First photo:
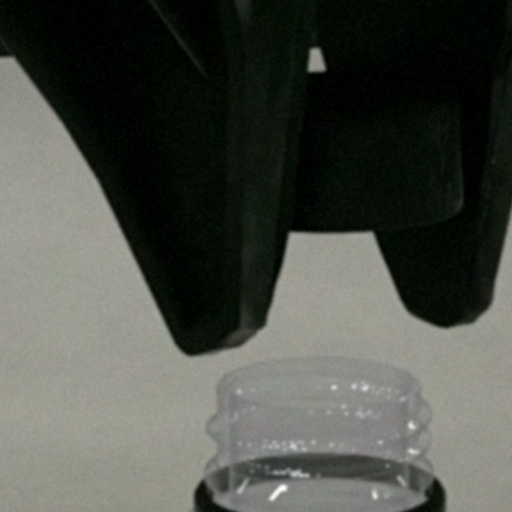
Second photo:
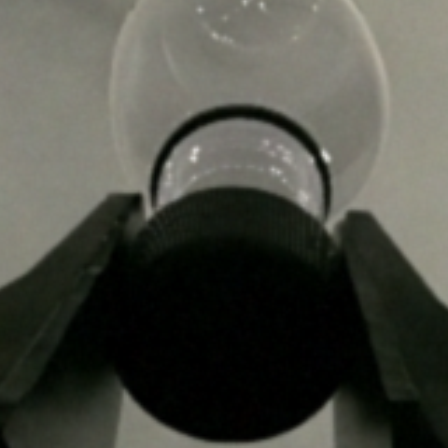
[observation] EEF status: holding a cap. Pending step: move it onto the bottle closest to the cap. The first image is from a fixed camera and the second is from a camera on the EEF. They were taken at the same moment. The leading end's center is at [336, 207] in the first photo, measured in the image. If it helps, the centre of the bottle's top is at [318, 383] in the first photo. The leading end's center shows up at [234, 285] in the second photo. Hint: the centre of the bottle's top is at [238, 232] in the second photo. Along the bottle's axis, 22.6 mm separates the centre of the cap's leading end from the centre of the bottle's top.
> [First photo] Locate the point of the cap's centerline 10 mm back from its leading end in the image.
[335, 124]

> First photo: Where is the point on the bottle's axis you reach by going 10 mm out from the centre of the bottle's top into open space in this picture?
[318, 303]

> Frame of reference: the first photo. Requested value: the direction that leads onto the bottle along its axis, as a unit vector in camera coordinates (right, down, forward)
[0.00, 0.97, 0.24]

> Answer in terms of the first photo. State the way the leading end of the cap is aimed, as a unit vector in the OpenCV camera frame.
[0.01, 0.98, 0.21]

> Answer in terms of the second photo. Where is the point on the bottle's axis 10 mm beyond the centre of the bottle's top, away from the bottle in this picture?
[236, 264]

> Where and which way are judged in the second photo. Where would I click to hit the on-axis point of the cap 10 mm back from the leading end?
[230, 330]

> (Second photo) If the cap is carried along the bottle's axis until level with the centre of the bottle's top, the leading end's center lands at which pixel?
[239, 210]

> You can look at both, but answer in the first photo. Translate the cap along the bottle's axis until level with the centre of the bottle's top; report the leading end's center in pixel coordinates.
[337, 390]

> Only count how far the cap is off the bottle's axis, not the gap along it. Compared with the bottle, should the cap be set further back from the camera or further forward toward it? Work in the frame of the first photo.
Further back

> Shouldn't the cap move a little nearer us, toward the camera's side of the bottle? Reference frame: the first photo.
No

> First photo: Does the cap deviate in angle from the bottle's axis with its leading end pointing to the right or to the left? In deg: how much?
right, 1 deg

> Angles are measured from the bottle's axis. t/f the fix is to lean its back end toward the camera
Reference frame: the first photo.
true

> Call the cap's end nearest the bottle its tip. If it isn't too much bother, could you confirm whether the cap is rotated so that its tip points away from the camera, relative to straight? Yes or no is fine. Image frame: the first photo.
No
